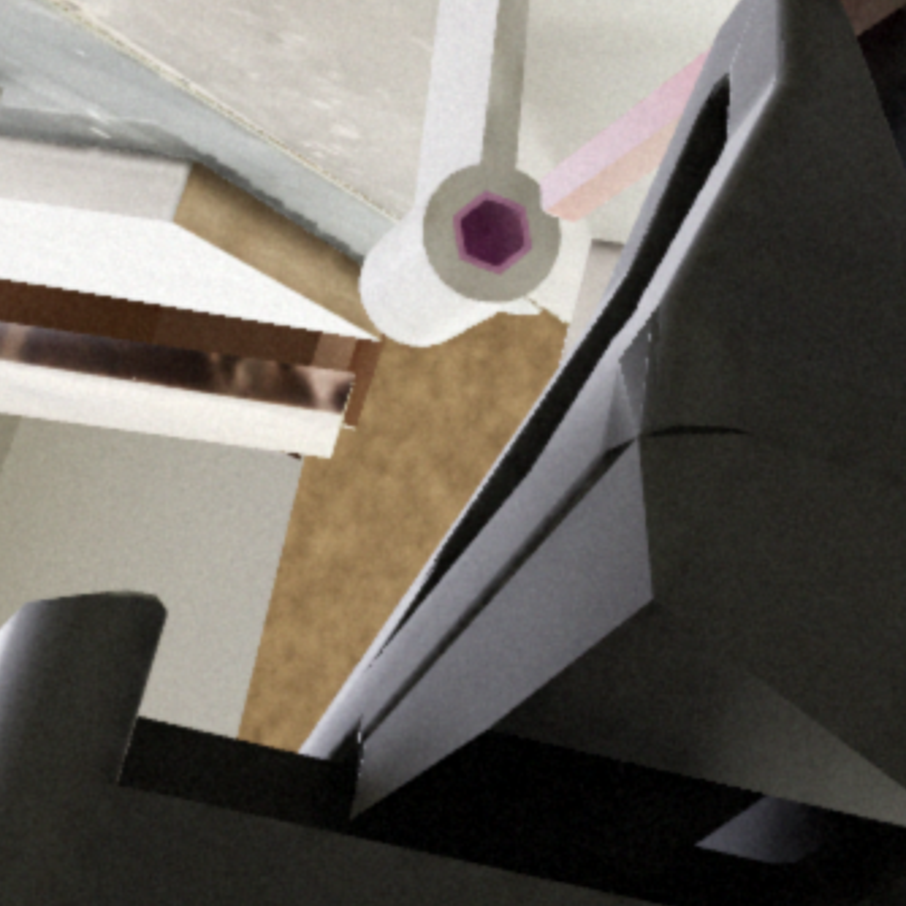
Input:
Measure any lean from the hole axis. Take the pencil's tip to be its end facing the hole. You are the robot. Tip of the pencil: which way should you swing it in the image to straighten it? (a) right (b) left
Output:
a

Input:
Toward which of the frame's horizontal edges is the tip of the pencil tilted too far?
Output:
Toward the bottom edge

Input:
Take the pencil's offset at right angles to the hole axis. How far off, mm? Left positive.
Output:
-2.3 mm

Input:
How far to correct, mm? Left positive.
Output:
2.3 mm

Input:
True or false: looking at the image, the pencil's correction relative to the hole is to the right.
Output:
False
